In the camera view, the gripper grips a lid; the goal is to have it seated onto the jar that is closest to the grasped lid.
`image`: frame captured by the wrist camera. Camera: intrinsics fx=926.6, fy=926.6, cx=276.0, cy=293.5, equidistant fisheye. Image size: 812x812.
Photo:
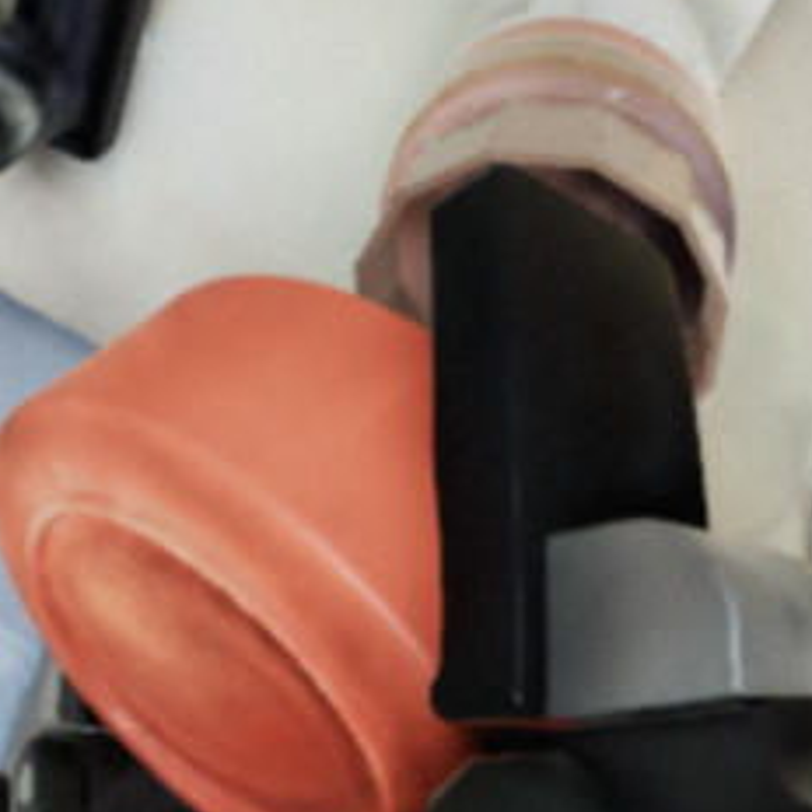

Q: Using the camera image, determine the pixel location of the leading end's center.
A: [344, 551]
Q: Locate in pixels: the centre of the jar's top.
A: [536, 326]
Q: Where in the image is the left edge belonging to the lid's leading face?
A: [128, 403]
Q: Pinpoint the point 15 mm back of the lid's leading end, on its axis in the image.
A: [239, 656]
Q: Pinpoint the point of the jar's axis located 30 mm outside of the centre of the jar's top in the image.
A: [495, 493]
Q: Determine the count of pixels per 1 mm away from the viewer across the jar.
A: 6.5
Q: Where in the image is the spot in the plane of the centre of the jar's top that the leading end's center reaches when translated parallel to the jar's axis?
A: [448, 292]
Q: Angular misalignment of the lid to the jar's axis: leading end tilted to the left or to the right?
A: Right
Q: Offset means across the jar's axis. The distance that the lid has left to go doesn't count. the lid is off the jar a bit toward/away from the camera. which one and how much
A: toward, 0.9 mm
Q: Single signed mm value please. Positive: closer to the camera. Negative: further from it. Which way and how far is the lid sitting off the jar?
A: 0.9
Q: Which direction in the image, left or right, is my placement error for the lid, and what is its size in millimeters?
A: Left, 11.9 mm
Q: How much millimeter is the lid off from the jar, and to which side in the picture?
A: 11.9 mm to the left
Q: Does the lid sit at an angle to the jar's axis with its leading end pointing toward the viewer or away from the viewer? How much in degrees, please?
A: 0 degrees
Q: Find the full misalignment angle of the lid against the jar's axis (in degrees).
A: 18 degrees
